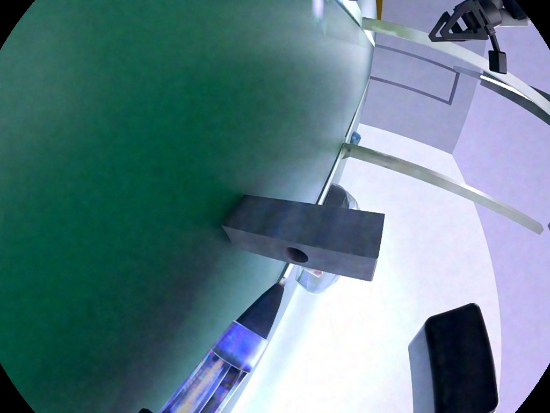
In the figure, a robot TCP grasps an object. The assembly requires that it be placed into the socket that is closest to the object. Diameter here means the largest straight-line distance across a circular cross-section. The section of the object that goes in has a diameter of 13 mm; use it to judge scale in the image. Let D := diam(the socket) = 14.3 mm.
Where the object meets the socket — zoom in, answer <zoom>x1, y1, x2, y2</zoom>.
<zoom>190, 220, 340, 370</zoom>
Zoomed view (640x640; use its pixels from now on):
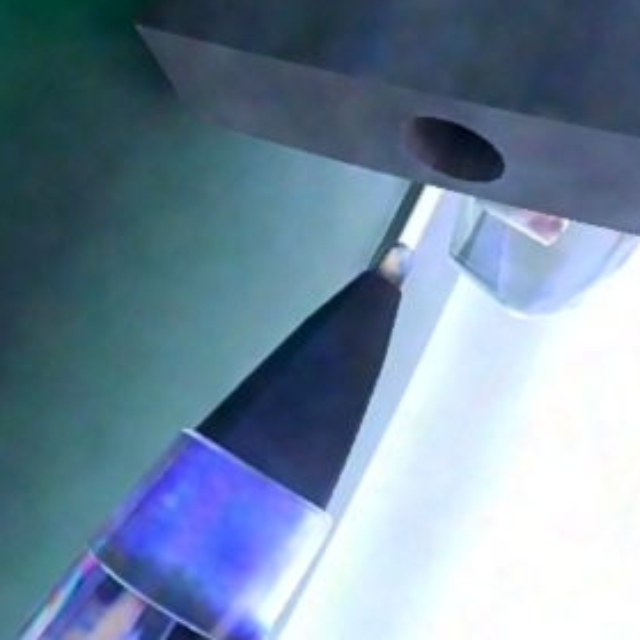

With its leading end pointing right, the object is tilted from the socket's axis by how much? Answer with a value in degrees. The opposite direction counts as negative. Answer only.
6

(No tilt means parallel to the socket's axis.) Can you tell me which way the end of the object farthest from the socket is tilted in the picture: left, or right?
Left

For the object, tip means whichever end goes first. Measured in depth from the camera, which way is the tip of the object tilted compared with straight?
Toward the camera

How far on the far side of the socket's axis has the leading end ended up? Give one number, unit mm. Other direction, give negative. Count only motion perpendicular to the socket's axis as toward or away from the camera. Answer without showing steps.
3

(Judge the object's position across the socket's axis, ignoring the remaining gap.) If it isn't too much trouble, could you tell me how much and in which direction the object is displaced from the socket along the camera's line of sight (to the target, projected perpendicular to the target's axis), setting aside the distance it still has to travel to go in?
3 mm away from the camera

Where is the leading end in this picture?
(404, 247)

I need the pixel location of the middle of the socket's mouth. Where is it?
(452, 150)

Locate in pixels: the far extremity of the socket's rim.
(441, 173)

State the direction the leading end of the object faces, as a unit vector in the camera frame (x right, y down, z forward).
[0.51, -0.68, 0.52]

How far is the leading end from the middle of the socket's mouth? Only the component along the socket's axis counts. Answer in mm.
14 mm

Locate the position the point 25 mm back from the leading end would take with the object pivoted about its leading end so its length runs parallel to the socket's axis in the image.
(315, 427)
